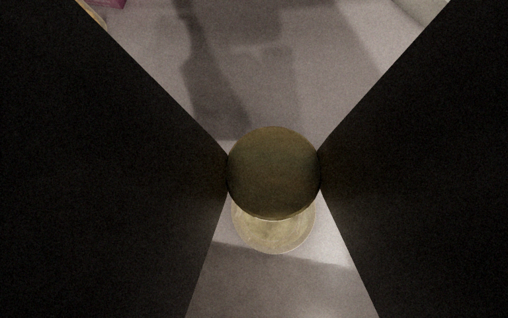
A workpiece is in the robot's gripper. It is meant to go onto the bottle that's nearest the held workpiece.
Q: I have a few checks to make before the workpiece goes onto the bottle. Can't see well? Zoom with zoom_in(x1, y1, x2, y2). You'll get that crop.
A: zoom_in(160, 40, 370, 250)
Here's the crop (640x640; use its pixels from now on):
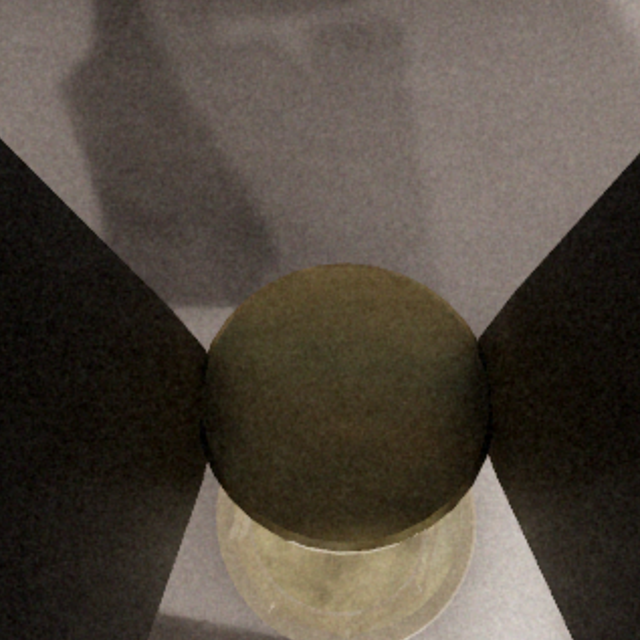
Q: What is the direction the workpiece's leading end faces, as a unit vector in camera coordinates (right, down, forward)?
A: [0.08, 0.32, 0.94]
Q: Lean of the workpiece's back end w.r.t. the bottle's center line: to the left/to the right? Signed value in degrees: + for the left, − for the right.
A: -3
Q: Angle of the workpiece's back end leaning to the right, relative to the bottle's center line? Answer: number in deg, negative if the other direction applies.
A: 3
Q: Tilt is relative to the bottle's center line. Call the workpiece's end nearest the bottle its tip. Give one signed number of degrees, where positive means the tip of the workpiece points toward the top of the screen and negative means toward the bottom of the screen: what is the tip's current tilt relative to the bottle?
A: -9
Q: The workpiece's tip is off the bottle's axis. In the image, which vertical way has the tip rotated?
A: Down
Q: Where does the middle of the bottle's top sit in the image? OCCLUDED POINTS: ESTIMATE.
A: [333, 525]
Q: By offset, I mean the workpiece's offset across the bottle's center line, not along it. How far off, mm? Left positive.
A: -2 mm
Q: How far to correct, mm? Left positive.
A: 2 mm
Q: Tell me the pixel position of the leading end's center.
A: [342, 414]
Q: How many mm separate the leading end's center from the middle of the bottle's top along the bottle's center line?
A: Unclear from nearly end-on: roughly 2 to 13 mm. A side view would help.
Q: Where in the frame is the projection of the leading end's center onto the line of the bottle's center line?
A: [329, 531]
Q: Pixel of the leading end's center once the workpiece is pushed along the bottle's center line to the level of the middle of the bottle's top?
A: [345, 419]
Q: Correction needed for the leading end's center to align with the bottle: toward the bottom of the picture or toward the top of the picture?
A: Down
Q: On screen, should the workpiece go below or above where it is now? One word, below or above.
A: below
